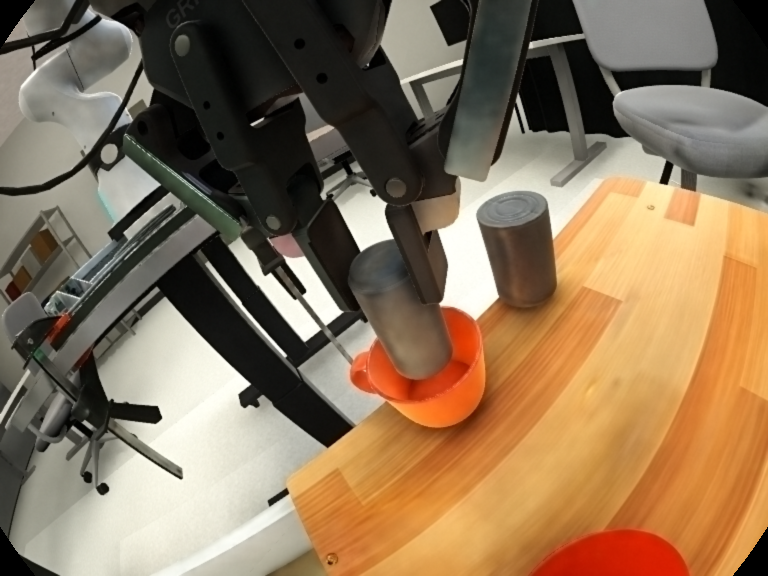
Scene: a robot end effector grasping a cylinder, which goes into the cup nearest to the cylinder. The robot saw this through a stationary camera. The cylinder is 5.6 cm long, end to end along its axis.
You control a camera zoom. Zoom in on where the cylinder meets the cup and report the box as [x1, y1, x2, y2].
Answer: [280, 220, 550, 490]
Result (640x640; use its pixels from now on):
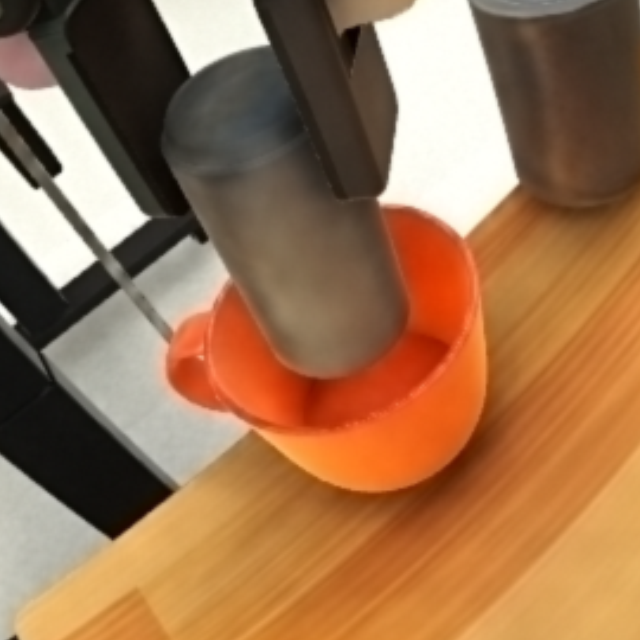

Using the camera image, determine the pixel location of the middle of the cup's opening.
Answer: (333, 305)

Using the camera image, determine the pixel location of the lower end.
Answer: (338, 317)

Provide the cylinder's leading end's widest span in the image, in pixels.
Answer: 147 px

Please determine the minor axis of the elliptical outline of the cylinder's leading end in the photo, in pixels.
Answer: 113 px

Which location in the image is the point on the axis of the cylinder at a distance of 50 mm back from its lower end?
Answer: (250, 117)

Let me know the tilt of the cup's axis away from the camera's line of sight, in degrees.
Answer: 44°

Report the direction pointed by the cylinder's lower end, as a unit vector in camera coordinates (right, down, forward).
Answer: [0.34, 0.72, 0.60]

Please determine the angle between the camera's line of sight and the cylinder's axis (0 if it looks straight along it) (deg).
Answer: 39°

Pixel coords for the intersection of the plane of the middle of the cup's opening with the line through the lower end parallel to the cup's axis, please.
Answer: (342, 323)

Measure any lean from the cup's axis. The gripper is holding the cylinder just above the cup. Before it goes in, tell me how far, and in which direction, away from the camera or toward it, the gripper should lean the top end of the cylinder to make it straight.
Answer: 4 degrees, away from the camera

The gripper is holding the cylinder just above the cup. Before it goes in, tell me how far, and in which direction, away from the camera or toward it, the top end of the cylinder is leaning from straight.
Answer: 4 degrees, toward the camera

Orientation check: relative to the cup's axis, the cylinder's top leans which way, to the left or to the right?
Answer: right

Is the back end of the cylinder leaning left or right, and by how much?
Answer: Right, 3°

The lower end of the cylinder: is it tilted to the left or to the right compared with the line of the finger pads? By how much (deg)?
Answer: left, 1°

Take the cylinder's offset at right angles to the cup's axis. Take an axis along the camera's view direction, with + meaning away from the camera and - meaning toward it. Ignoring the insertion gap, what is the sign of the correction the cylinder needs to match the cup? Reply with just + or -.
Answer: +
